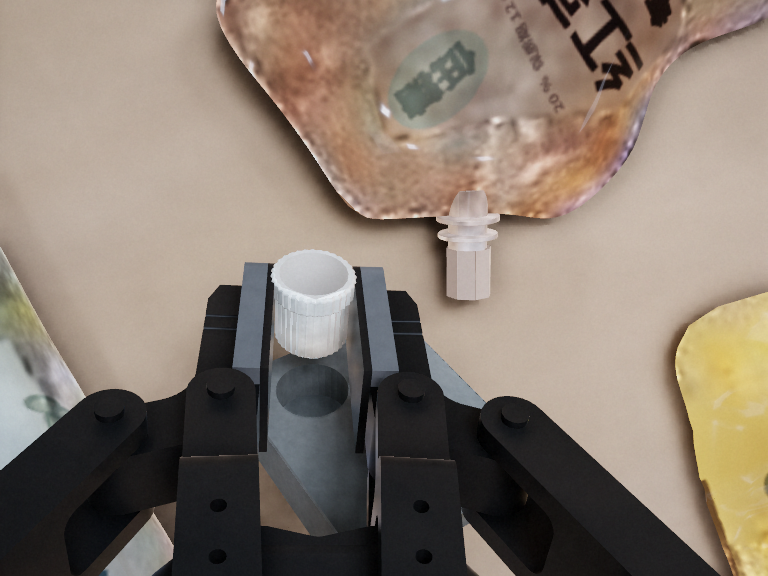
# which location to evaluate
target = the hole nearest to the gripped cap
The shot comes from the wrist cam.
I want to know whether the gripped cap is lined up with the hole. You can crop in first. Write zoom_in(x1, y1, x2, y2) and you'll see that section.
zoom_in(180, 210, 420, 450)
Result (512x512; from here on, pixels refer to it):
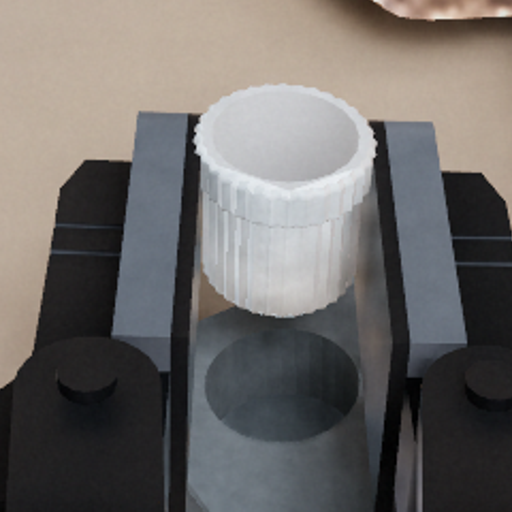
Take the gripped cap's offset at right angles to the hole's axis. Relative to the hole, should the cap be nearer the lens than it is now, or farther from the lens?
Farther
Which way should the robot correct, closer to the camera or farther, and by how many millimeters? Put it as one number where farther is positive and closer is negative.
+1.8 mm
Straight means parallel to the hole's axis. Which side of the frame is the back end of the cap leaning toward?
Right
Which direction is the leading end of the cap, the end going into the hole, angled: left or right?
left
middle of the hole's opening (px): (281, 383)
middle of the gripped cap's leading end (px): (278, 270)
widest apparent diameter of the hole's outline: 154 px
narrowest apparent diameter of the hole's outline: 113 px
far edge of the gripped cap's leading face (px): (276, 220)
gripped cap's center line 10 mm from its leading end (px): (283, 196)
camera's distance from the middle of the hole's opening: 21.4 cm
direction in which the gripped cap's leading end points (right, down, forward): [-0.10, 0.78, 0.62]
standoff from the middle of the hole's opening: 18.9 mm
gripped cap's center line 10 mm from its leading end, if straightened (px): (276, 197)
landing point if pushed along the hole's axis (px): (282, 395)
